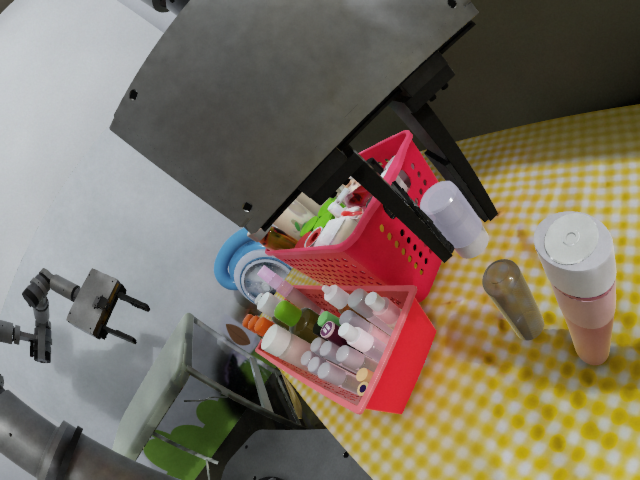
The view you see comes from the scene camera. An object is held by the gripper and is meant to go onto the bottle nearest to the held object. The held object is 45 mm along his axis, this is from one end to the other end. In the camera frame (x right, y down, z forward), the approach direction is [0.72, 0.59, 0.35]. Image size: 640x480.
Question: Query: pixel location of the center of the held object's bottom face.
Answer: x=472, y=242

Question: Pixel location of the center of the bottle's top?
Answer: x=496, y=271

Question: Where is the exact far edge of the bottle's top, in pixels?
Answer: x=491, y=263

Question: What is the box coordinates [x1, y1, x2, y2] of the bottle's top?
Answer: [485, 260, 508, 282]

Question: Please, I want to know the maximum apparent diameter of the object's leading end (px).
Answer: 36 px

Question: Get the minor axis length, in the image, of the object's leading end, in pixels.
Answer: 26 px

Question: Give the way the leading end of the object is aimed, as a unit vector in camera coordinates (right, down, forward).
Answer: [0.72, 0.57, 0.39]

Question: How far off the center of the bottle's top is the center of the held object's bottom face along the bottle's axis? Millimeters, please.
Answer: 34.3 mm

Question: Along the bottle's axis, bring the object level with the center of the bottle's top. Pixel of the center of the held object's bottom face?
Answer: x=492, y=271

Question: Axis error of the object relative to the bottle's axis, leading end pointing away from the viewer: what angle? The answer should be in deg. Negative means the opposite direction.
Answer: 2

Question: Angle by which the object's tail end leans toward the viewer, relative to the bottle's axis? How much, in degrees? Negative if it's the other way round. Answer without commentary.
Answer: 2

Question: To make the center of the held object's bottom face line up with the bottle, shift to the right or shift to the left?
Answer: right

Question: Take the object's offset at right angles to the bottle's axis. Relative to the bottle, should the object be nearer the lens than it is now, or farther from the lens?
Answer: Nearer

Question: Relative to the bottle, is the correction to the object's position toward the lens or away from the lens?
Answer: Toward the lens

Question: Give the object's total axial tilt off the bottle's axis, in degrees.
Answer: 2°
